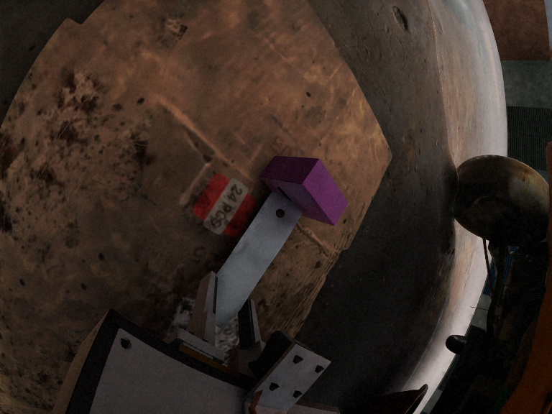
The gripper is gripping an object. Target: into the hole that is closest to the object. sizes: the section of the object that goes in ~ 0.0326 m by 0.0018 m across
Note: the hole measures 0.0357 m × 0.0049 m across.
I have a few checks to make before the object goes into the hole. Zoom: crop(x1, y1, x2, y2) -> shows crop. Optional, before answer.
crop(180, 140, 340, 300)
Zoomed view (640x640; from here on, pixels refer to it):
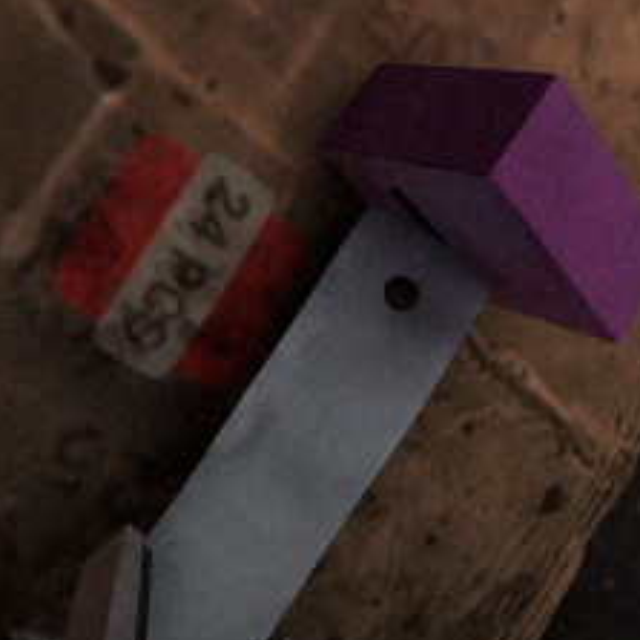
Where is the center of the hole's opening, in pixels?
x=438, y=238
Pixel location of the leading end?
x=438, y=240
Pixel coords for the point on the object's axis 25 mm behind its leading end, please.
x=377, y=333
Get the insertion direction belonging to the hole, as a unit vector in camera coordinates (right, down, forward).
[0.56, -0.79, 0.24]
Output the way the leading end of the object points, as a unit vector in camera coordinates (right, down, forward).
[0.53, -0.78, 0.33]
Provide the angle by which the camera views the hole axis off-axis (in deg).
72.7°
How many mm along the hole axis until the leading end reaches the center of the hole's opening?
1.0 mm
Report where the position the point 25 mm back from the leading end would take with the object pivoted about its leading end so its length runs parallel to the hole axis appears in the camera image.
x=373, y=333
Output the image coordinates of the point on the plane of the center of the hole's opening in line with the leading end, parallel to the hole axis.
x=441, y=237
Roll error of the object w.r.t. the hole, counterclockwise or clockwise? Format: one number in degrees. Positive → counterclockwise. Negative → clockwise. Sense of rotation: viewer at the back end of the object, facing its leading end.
33.2
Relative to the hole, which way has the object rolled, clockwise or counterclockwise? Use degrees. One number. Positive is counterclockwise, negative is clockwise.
33.2
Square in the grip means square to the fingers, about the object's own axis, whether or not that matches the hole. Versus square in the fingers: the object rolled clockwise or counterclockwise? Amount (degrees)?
Counterclockwise, 19.0°
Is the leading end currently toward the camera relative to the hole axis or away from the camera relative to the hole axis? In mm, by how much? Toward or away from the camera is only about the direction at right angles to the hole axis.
Toward, 2.4 mm
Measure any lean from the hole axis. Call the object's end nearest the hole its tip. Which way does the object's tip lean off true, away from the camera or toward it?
Away
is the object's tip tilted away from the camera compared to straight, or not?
yes
